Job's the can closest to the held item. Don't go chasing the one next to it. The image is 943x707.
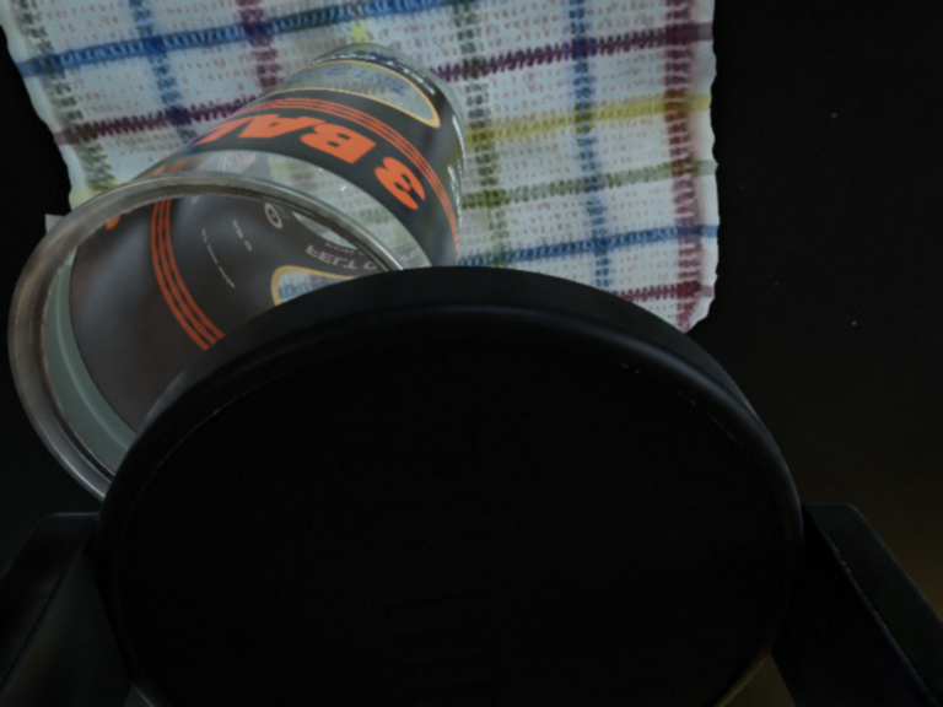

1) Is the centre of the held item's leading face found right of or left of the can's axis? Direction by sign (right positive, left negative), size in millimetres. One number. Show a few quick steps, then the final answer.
Leading end at (454, 558), can at (233, 392)
Gap along the axis ≈ 39.8 mm
Pushed straight on, it lands at (460, 391)
Its miss has a component of 217.4 px right
Scale that way ≈ 5.93 px/mm
Offset = 217.4 / 5.93 = 36.7 mm
So: 36.7
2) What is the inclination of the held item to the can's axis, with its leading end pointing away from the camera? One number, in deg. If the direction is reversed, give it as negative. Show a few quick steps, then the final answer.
If it were straight, the held item would be seen about 44° from end-on
It's seen about 46° from end-on
Its back end leans 46 - 44 = 2° farther from the camera, so its leading end points closer to the camera
So: -2
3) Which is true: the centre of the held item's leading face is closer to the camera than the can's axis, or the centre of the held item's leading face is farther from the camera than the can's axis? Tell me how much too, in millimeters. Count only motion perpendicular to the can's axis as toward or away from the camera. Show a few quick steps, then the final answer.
Leading end at (454, 558), can at (233, 392)
Gap along the axis ≈ 39.8 mm
Pushed straight on, it lands at (460, 391)
Its miss has a component of 63.1 px closer to the camera
Scale that way ≈ 4.96 px/mm
Offset = 63.1 / 4.96 = 12.7 mm
So: closer, 12.7 mm
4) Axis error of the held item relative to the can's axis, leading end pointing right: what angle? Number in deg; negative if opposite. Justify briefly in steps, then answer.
Leading end at (454, 558)
10 mm back along its center line: (457, 625)
If it were straight, that would be at (451, 623)
The difference has a component of 6.6 px right
At about 8.77 px/mm, that's 6.6 / 8.77 = 0.8 mm
Its back end leans asin(0.8 / 10) = 5° that way, so its leading end points left
So: -5
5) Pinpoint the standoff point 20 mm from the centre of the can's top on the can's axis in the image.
(194, 463)
